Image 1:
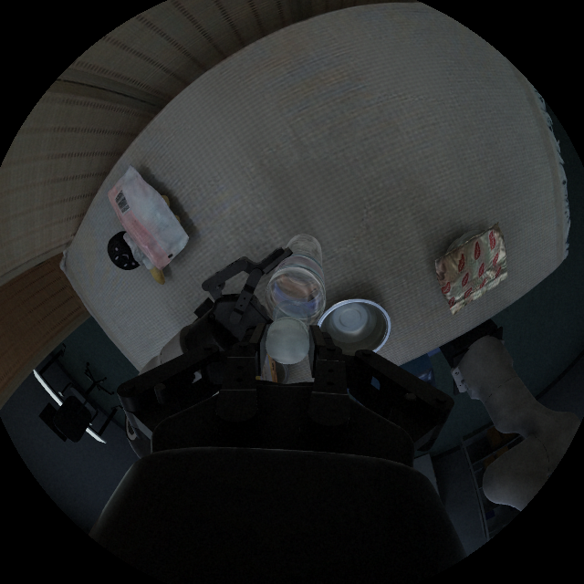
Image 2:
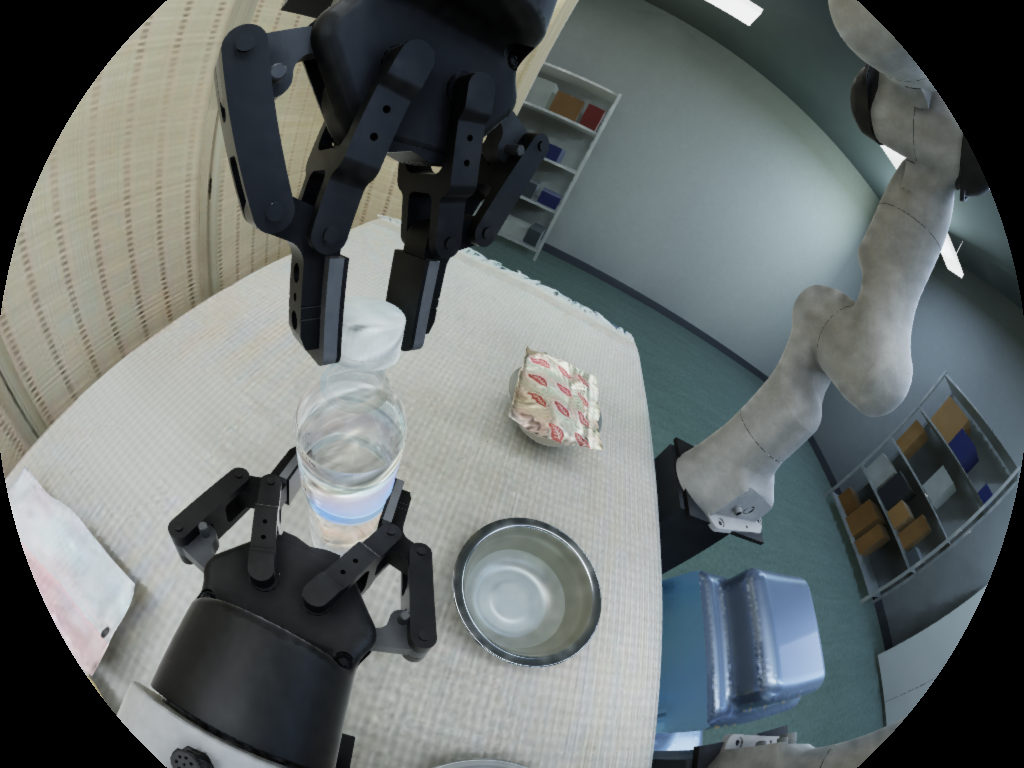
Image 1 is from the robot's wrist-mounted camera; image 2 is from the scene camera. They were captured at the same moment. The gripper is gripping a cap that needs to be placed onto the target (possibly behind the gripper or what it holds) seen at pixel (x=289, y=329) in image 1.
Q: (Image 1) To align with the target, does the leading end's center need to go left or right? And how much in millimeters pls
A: 0 mm
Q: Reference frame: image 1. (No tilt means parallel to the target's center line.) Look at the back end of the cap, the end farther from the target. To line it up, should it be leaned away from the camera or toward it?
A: Away
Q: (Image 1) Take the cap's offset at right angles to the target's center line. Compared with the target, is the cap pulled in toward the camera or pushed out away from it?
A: Pushed out
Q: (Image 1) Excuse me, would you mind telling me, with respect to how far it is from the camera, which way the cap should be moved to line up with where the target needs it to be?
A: Nearer the camera
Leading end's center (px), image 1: (288, 335)
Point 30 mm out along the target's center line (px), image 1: (284, 356)
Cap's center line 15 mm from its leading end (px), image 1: (287, 346)
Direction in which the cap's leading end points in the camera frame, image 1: [0.02, -0.30, 0.95]
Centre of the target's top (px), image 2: (359, 355)
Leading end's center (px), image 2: (361, 349)
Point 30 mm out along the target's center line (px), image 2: (370, 291)
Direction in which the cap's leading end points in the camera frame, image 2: [-0.32, 0.82, 0.48]
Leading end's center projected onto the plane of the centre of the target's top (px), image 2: (360, 359)
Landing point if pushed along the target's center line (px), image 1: (288, 331)
